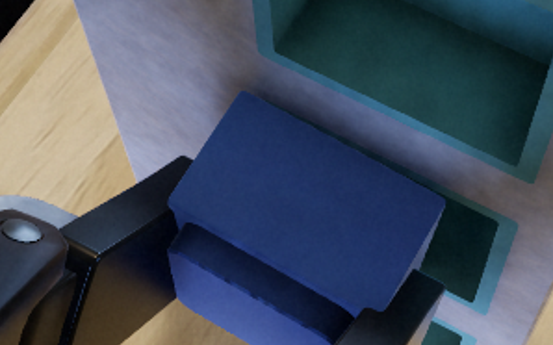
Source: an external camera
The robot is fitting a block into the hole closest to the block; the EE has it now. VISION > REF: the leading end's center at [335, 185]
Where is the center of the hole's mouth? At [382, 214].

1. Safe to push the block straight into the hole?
No. Roll the block 4° anticlockwise, as seen from its tail end. Shift the block 7.9 mm to the right and 1.7 mm away from the viewer. Then slide it straight in.

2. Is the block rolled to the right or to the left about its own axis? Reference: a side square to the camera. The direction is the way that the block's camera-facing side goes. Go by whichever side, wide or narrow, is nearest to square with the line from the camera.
Left

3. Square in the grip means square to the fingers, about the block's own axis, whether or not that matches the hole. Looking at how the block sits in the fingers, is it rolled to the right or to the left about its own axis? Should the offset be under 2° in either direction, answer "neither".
Right

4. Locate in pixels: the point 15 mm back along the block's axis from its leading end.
[283, 270]

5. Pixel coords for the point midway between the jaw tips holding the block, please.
[291, 276]

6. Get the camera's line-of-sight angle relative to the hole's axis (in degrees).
69°

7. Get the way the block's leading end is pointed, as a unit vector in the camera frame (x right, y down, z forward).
[0.51, -0.80, 0.31]

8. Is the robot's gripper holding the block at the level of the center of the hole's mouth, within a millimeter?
Yes

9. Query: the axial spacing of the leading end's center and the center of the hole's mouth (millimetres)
0.3 mm

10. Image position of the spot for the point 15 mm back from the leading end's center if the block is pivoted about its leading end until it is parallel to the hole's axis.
[284, 270]

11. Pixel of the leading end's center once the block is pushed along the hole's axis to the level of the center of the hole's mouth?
[336, 183]
